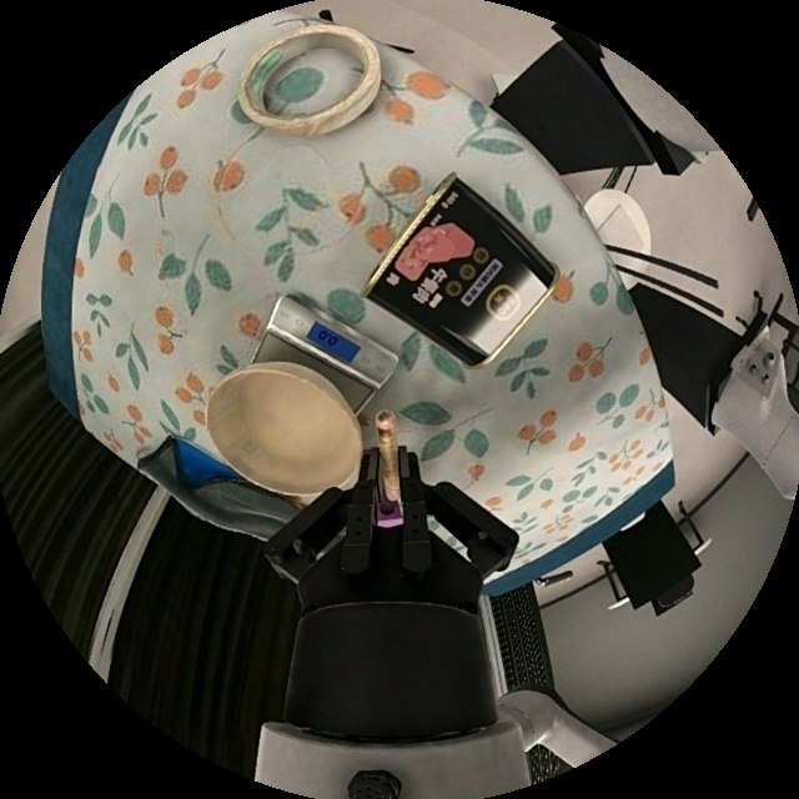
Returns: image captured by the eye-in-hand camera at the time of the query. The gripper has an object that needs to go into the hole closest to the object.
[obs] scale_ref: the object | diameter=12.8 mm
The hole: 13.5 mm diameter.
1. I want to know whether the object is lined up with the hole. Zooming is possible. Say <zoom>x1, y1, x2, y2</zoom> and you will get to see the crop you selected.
<zoom>310, 420, 440, 550</zoom>
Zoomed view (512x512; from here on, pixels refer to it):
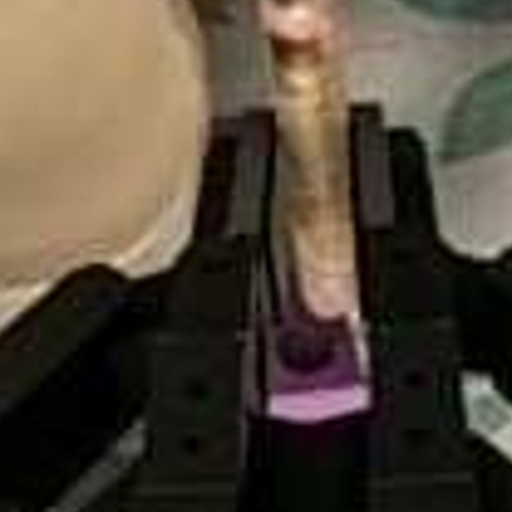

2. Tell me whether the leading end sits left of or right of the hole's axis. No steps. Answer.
right

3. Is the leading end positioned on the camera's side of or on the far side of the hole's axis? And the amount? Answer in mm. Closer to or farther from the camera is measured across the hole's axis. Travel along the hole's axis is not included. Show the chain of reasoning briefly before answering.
Leading end at (333, 300), hole at (305, 347)
Gap along the axis ≈ 9.0 mm
Pushed straight in, it lands at (329, 323)
Its miss has a component of 27.9 px away from the camera
Scale that way ≈ 3.75 px/mm
Offset = 27.9 / 3.75 = 7.4 mm
So: far side, 7.4 mm

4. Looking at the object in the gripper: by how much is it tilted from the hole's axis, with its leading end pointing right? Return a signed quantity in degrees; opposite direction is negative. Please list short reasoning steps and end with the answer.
Leading end at (333, 300)
50 mm back along its center line: (315, 136)
If it were straight, that would be at (362, 137)
The difference has a component of 47.5 px left
At about 5.62 px/mm, that's 47.5 / 5.62 = 8.5 mm
Its rear end leans asin(8.5 / 50) = 10° that way, so its leading end points right
So: 10

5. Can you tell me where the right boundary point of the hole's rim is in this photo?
(337, 353)

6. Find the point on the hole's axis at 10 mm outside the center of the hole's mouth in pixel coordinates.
(309, 321)
